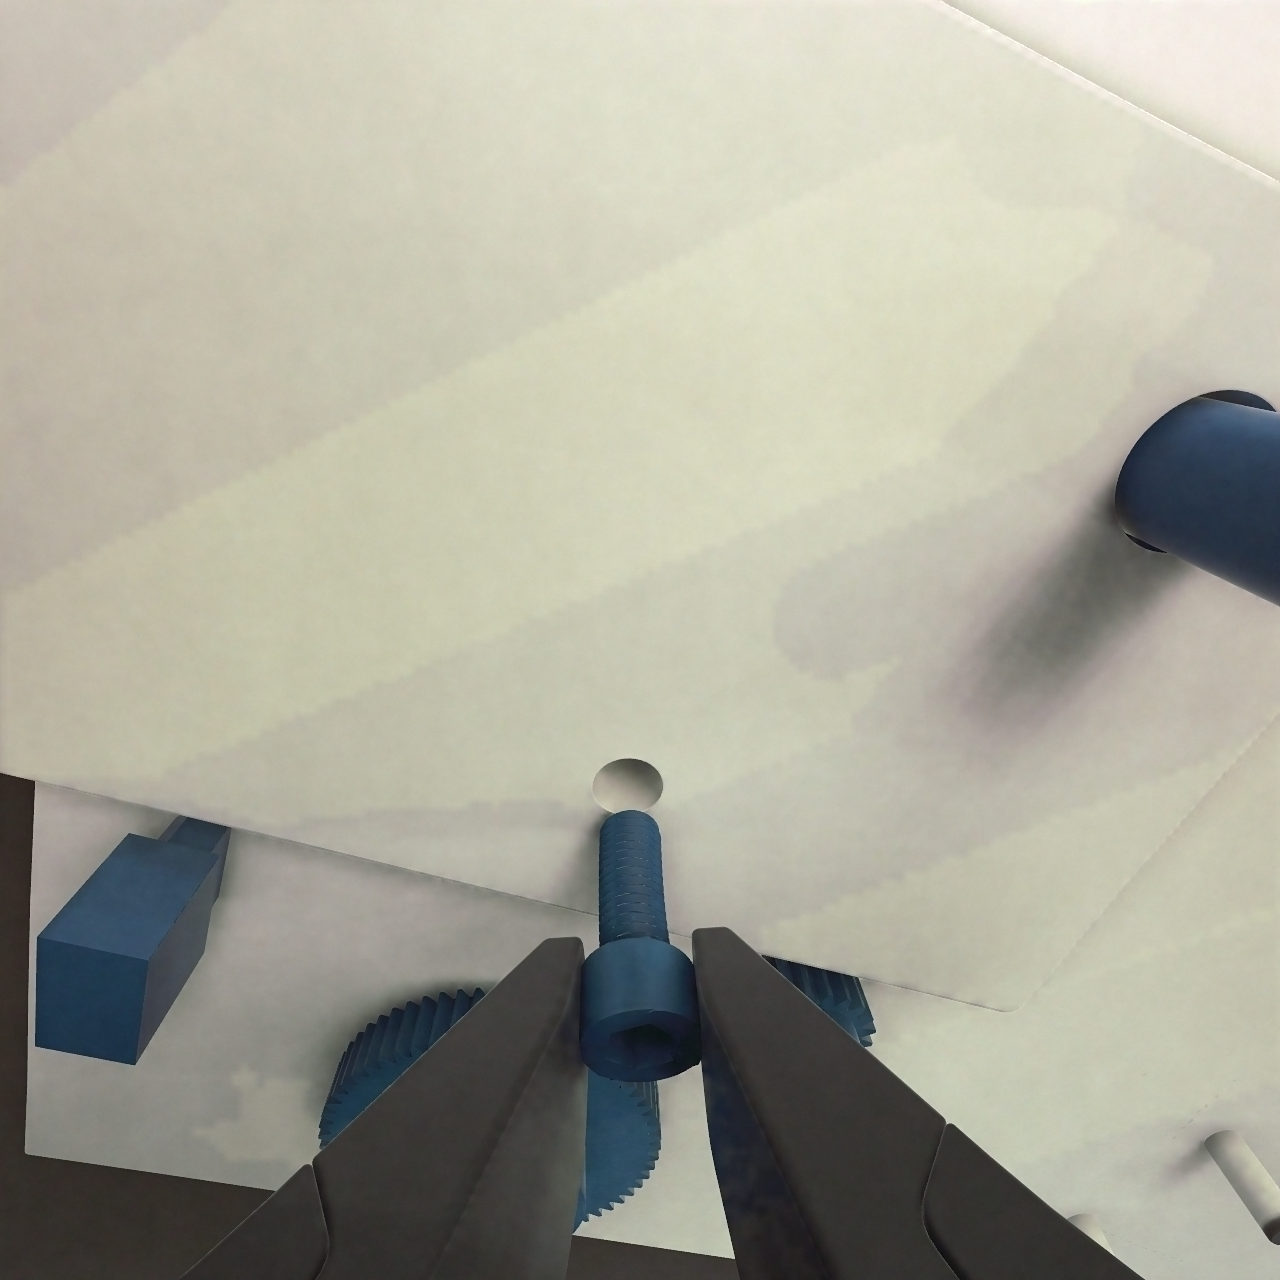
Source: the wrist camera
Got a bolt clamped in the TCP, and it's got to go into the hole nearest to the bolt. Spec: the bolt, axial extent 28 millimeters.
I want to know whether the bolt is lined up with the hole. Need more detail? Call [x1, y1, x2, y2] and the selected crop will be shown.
[390, 610, 850, 1070]
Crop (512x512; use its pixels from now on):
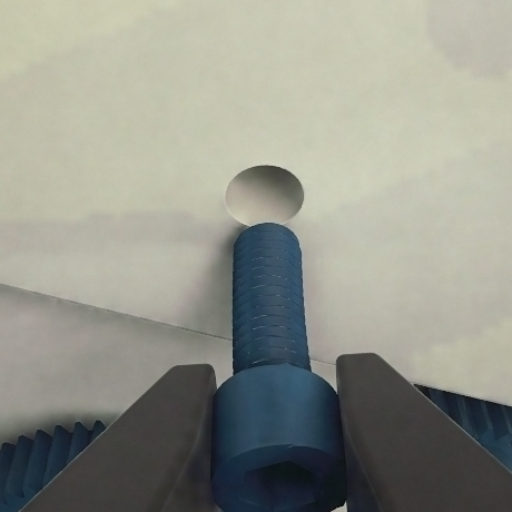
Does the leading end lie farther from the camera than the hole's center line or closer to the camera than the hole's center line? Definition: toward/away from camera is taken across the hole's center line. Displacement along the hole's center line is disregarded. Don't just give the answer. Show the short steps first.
Leading end at (267, 247), hole at (264, 198)
Gap along the axis ≈ 2.1 mm
Pushed straight in, it lands at (266, 235)
Its miss has a component of 37.6 px farther from the camera
Scale that way ≈ 6.8 px/mm
Offset = 37.6 / 6.8 = 5.5 mm
Answer: Farther
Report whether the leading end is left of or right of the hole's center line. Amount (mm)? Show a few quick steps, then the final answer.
Leading end at (267, 247), hole at (264, 198)
Gap along the axis ≈ 2.1 mm
Pushed straight in, it lands at (266, 235)
Its miss has a component of 0.3 px right
Scale that way ≈ 8.58 px/mm
Offset = 0.3 / 8.58 = 0.0 mm
Answer: 0.0 mm
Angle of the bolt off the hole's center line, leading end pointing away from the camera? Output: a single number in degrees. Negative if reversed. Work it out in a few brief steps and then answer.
If it were straight, the bolt would be seen about 42° from end-on
It's seen about 46° from end-on
Its back end leans 46 - 42 = 4° farther from the camera, so its leading end points closer to the camera
Answer: -4
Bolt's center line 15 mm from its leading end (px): (272, 359)
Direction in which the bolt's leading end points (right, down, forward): [-0.05, -0.51, 0.86]
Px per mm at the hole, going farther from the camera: 7.0
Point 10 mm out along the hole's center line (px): (267, 258)
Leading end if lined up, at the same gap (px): (265, 209)
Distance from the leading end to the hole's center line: 5.5 mm
